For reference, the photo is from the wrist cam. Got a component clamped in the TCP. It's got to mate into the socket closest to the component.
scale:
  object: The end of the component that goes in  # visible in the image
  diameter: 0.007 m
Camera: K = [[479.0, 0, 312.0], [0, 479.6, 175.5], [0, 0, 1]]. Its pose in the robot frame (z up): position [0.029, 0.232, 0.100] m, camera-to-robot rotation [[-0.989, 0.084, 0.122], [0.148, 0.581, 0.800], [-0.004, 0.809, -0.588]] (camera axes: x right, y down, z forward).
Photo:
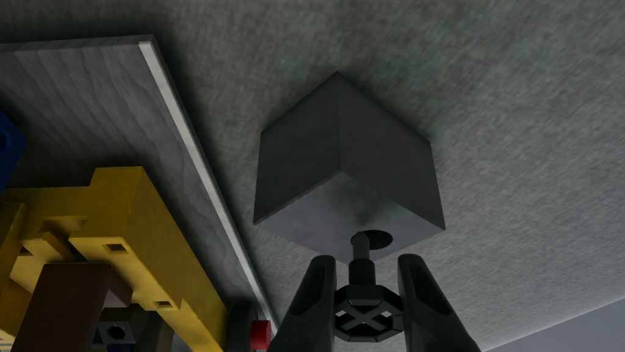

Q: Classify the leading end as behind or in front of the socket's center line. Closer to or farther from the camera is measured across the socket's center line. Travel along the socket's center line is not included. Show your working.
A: Leading end at (360, 233), socket at (371, 240)
Gap along the axis ≈ 2.7 mm
Pushed straight in, it lands at (359, 225)
Its miss has a component of 15.5 px toward the viewer
Scale that way ≈ 1.66 px/mm
Offset = 15.5 / 1.66 = 9.3 mm
So: in front
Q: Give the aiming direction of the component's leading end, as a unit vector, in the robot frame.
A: [-0.01, 0.20, -0.98]
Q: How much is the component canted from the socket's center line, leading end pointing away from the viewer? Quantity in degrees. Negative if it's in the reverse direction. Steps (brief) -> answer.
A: If it were straight, the component would be seen about 61° from end-on
It's seen about 50° from end-on
Its tail end leans 61 - 50 = 11° toward the viewer, so its leading end points away from the viewer
So: 11
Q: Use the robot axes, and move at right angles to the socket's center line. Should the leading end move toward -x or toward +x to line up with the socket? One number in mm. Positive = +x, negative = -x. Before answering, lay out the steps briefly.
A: Move to the right ≈ 3.1 mm, along [-1.00, 0.02, 0.00]
Move away from the viewer ≈ 9.3 mm, along [0.02, 1.00, 0.00]
x: 3.1 × -1.0 + 9.3 × 0.02 = -2.9 mm
So: -2.9
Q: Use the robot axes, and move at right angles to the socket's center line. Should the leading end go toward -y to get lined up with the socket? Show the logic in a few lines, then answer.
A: Move to the right ≈ 3.1 mm, along [-1.00, 0.02, 0.00]
Move away from the viewer ≈ 9.3 mm, along [0.02, 1.00, 0.00]
y: 3.1 × 0.02 + 9.3 × 1.0 = 9.4 mm
So: no
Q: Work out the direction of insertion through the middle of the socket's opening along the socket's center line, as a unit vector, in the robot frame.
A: [0.00, 0.00, -1.00]
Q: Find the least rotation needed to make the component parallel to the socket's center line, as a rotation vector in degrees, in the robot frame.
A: [-12, -1, 0]
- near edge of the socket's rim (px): (371, 229)
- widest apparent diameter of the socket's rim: 43 px
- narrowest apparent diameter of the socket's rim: 20 px
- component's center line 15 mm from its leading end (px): (362, 277)
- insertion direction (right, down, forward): [0.00, -0.81, 0.59]
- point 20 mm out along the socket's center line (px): (376, 304)
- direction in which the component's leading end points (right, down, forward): [0.04, -0.68, 0.73]
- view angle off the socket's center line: 62 deg
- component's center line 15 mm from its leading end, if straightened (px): (363, 283)
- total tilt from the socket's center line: 12 deg
